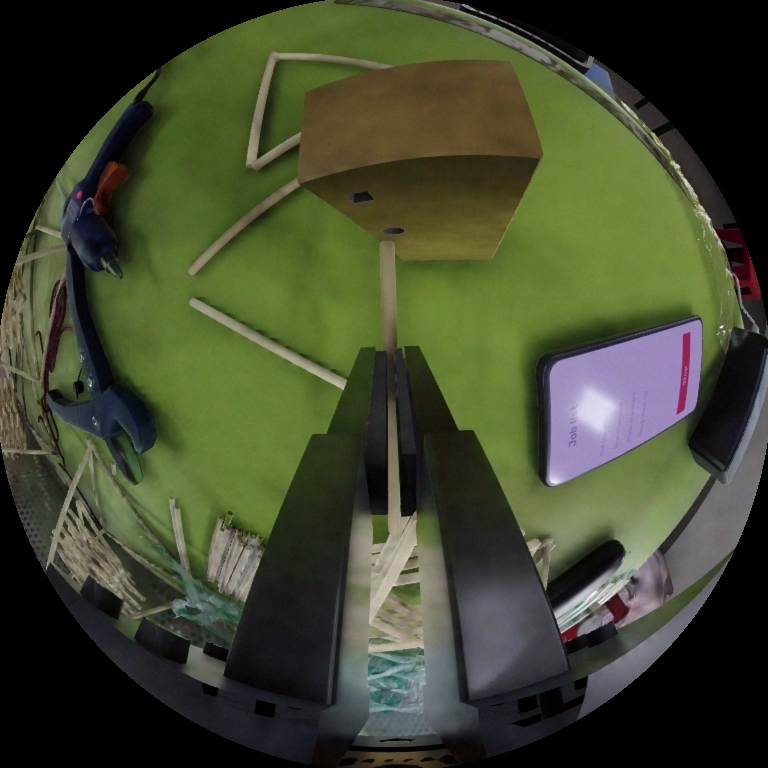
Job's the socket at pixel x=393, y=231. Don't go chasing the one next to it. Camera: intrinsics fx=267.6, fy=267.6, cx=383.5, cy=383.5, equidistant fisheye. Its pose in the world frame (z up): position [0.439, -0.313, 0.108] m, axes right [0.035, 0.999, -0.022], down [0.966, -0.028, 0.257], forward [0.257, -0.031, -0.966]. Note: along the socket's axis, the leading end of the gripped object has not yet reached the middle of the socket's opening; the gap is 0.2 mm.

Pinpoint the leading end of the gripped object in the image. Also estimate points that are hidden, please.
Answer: [386, 241]
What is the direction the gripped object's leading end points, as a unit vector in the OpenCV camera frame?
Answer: [-0.03, -0.97, -0.23]
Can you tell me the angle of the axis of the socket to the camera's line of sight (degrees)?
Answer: 72°
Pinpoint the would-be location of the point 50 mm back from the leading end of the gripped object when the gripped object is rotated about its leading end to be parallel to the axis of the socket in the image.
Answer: [392, 410]
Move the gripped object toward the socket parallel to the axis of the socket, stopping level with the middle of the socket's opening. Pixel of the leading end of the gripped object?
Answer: [386, 241]
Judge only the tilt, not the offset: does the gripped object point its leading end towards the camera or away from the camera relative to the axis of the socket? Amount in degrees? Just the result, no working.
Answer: away, 1°
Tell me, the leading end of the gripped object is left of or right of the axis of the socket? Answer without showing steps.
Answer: left
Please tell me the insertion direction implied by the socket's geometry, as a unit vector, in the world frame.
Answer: [-1.00, 0.00, 0.00]
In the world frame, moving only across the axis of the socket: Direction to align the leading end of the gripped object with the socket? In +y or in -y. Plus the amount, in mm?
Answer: +y, 1.7 mm
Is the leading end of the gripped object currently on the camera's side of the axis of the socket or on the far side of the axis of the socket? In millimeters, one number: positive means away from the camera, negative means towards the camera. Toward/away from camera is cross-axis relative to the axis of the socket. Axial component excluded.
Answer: 9.5
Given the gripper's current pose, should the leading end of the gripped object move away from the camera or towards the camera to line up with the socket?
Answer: towards
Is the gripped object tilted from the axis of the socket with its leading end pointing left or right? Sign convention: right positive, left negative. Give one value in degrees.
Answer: 0
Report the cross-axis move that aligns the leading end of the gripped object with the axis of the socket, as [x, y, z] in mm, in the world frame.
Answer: [0.0, 1.7, 9.5]
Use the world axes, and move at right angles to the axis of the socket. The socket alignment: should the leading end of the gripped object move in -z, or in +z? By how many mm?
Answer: +z, 9.5 mm
